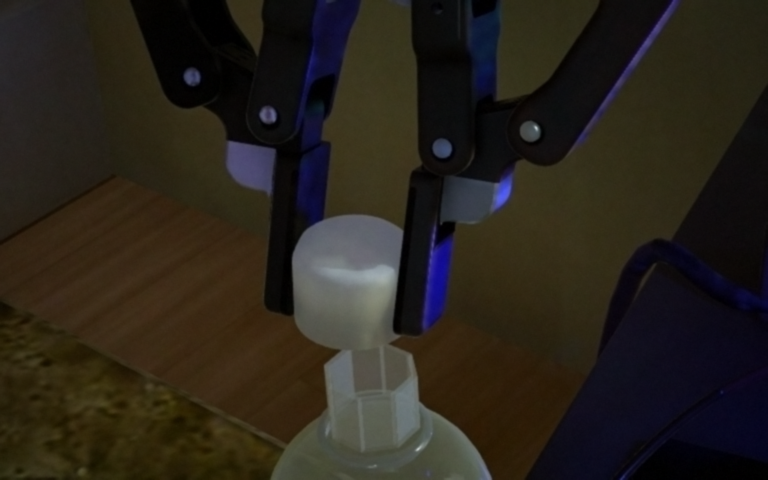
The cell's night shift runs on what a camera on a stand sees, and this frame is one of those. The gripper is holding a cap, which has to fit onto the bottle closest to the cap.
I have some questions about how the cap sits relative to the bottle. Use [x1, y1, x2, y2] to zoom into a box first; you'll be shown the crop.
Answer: [260, 230, 510, 480]
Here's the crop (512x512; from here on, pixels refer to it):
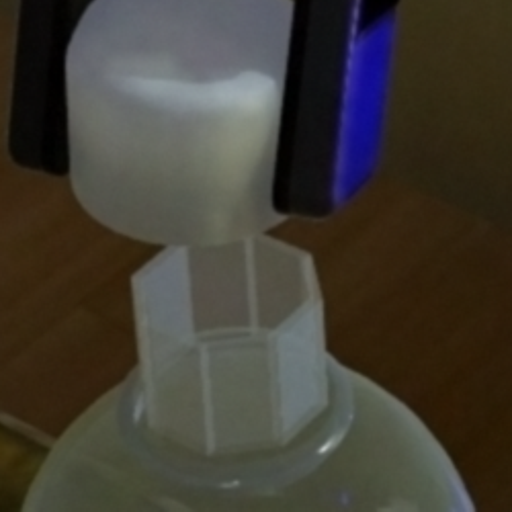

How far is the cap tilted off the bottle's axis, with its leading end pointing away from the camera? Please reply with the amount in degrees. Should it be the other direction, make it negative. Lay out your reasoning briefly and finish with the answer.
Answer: Leading end at (194, 170)
10 mm back along its center line: (191, 98)
If it were straight, that would be at (189, 97)
The difference has a component of 1.1 px towards the camera
At about 5.17 px/mm, that's 1.1 / 5.17 = 0.2 mm
Its tail end leans asin(0.2 / 10) = 1° that way, so its leading end points away from the camera
Answer: 1
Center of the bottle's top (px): (226, 287)
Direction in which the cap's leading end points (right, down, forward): [0.02, 0.82, 0.57]
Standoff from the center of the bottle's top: 16.7 mm
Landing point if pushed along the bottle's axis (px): (202, 287)
